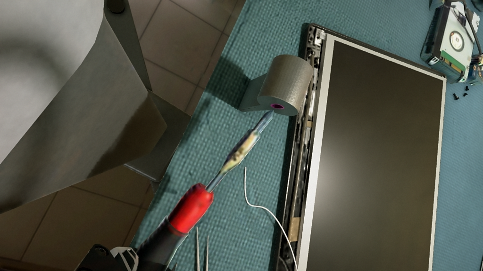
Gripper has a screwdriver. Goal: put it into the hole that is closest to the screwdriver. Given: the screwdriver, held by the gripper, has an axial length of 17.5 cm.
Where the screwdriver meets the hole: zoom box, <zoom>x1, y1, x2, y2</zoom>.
<zoom>220, 90, 320, 190</zoom>
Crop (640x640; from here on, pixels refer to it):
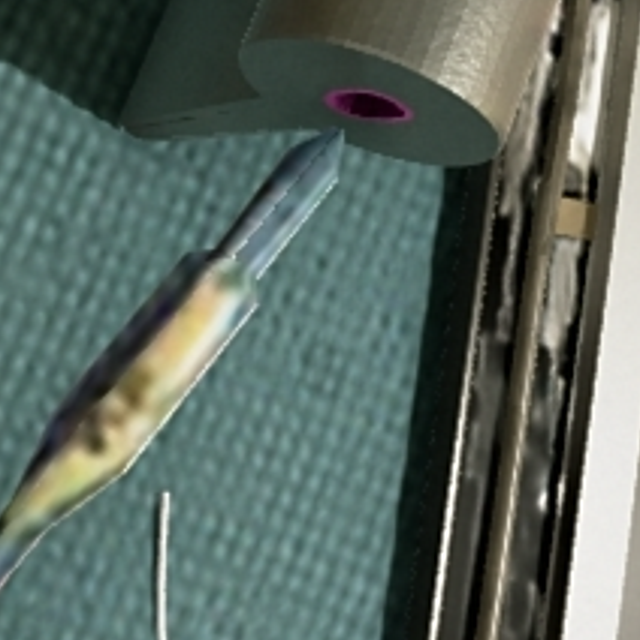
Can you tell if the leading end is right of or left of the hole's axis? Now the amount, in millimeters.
left, 2.0 mm
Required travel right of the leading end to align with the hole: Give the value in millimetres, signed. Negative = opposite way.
+2.0
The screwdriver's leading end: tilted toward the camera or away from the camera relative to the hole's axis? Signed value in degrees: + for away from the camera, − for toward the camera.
-3
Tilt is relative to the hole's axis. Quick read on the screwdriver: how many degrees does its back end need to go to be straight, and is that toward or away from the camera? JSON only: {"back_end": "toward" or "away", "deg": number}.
{"back_end": "toward", "deg": 3}
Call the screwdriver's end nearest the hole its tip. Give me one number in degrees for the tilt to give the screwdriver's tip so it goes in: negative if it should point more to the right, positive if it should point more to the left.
+15°
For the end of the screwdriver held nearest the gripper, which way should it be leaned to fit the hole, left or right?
right
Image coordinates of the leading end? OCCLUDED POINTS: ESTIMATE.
(338, 128)
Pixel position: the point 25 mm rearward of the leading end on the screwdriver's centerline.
(207, 305)
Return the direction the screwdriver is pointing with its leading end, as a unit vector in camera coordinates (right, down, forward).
[0.59, -0.80, 0.07]
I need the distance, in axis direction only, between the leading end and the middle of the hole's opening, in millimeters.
2.4 mm
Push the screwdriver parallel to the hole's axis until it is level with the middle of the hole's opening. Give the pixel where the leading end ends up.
(345, 109)
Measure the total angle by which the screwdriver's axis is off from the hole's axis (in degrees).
15°
